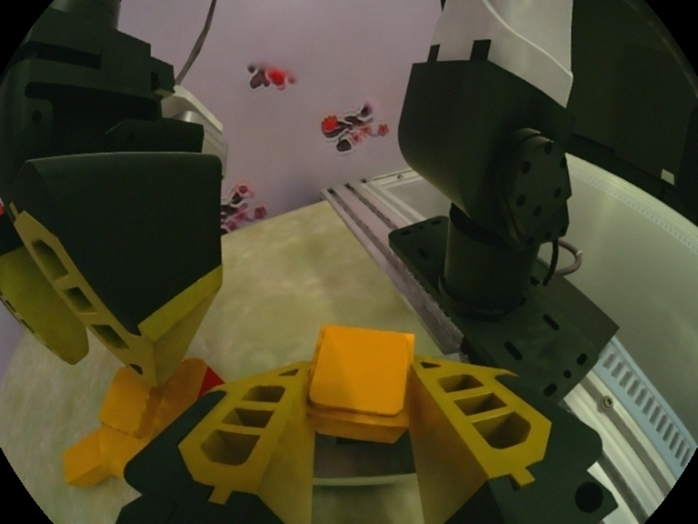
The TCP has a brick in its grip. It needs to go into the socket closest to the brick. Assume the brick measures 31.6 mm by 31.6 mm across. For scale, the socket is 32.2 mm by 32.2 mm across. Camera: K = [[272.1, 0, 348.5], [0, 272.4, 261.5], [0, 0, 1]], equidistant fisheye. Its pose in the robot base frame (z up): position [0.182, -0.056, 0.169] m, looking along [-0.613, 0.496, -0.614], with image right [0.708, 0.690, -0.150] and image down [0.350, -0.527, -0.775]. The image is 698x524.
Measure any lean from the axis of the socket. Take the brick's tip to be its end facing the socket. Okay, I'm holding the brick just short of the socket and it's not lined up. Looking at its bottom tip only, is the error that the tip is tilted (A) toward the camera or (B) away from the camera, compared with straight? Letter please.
B
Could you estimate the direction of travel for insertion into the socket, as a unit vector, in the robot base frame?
[0.00, 0.00, -1.00]
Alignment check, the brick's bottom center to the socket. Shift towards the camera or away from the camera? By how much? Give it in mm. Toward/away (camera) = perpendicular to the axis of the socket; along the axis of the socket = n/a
away, 1.9 mm
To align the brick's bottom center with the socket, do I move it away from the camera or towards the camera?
away
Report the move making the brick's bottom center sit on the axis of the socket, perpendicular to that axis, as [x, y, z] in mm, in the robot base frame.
[-2.2, 0.0, 0.0]
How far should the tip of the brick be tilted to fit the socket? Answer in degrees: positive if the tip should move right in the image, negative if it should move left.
+4°
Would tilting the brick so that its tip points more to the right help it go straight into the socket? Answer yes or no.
yes
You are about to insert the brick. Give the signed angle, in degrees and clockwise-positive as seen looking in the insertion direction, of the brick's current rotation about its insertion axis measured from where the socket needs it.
+10°
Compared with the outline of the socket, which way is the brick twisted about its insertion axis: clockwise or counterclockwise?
It's twisted clockwise.
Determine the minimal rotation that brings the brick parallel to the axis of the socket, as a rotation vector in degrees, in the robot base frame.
[0, -9, 0]
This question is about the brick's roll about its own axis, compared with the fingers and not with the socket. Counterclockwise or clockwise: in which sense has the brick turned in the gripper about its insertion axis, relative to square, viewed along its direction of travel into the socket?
Clockwise
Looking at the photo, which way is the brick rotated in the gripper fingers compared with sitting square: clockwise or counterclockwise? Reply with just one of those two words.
clockwise
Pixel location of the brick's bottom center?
(361, 404)
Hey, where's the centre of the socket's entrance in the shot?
(360, 411)
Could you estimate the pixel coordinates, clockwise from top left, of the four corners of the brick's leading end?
(331, 367), (400, 375), (394, 443), (317, 433)
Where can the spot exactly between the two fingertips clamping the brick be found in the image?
(359, 369)
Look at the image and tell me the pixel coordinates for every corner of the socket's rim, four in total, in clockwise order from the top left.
(328, 383), (392, 378), (398, 440), (326, 444)
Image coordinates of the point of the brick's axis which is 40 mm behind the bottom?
(361, 370)
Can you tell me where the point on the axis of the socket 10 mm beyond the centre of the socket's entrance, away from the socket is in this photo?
(358, 403)
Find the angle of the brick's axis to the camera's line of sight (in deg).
15°
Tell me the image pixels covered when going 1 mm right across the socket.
2.1
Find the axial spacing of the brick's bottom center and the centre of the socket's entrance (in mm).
12.9 mm
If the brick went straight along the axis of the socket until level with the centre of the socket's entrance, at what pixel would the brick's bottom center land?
(364, 413)
